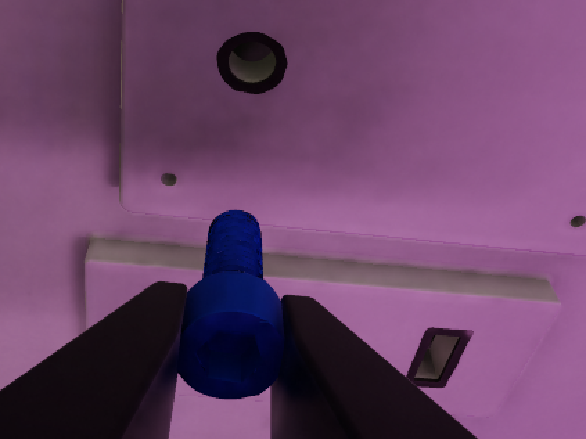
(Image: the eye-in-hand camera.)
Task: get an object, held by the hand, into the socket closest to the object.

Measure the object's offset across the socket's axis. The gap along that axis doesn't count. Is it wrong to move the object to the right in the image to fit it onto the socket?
No
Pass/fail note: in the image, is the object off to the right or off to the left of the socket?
Off to the left
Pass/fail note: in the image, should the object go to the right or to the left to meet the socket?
To the right
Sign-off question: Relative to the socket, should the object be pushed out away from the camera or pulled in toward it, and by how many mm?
In toward the camera, 14.4 mm
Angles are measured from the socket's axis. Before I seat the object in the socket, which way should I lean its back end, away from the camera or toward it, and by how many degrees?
Away from the camera, by 12.2 degrees.
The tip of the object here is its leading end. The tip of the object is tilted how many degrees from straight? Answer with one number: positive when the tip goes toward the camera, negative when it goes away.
-12.2°
